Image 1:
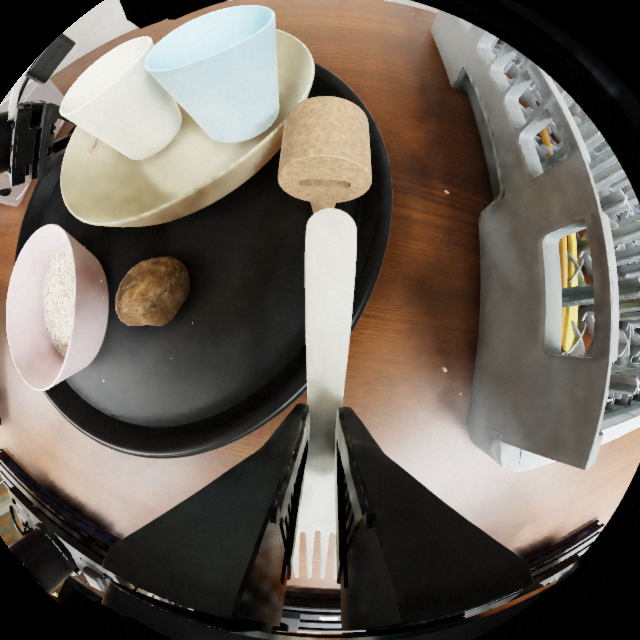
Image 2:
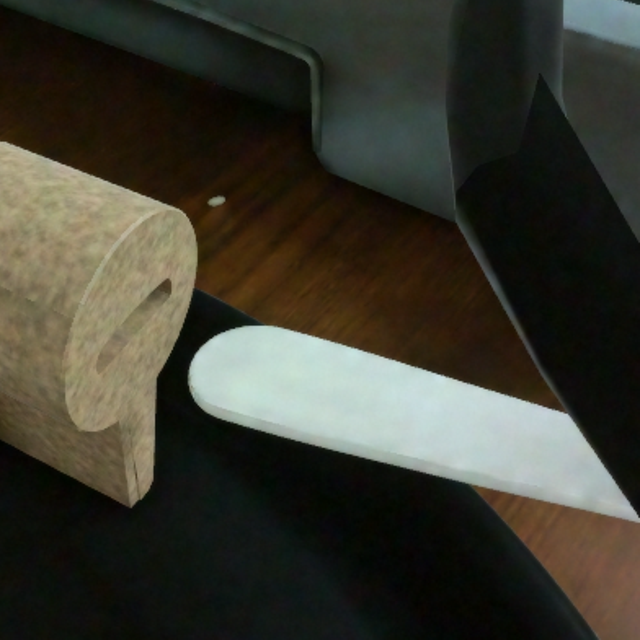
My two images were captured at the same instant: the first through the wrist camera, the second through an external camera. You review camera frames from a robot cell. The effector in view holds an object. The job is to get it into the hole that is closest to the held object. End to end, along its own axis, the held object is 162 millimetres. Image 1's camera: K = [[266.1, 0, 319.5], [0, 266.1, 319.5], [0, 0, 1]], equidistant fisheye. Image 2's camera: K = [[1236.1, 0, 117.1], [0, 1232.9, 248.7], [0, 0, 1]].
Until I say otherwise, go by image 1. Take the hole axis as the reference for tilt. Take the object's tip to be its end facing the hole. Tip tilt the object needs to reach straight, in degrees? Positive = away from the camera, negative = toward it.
-10°

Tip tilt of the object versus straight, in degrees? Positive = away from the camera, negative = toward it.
+10°

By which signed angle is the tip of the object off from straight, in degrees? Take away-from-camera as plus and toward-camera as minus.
+10°

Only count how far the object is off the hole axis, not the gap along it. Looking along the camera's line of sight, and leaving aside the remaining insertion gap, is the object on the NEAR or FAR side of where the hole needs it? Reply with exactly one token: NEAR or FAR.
FAR

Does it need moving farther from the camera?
No.

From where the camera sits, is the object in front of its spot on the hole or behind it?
behind

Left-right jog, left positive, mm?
4 mm

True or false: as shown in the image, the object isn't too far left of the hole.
True
